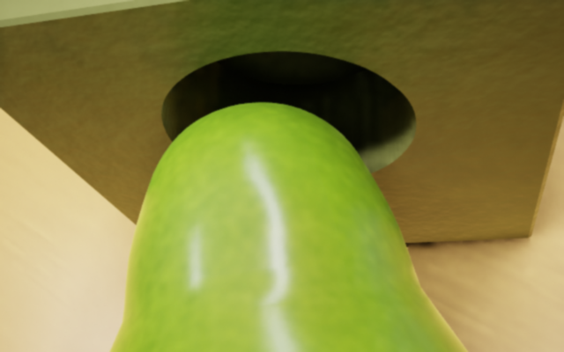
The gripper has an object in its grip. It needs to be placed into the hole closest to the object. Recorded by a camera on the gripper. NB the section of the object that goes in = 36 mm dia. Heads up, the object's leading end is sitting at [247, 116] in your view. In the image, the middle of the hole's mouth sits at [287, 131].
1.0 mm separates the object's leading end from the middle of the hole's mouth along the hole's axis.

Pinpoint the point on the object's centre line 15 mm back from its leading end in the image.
[260, 218]

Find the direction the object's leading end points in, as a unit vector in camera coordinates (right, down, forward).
[-0.14, -0.94, 0.31]

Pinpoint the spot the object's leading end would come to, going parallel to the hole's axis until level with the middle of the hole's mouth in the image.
[247, 110]

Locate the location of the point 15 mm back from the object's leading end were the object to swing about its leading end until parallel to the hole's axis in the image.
[238, 213]

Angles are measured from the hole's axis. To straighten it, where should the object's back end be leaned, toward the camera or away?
It should be leaned toward the camera.

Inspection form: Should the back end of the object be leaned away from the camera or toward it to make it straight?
The back end should be leaned 8° toward the camera.

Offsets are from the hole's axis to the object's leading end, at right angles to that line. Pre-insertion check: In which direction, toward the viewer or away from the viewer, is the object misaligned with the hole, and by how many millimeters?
Toward the viewer, 5 mm

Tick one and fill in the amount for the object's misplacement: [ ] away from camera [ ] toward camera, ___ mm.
Toward camera, 5 mm

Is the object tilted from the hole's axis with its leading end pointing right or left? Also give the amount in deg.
Left, 11°

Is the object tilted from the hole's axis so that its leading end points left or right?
Left

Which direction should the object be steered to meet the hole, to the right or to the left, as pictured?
It should be steered to the right.

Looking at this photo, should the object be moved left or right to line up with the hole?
It should be moved right.
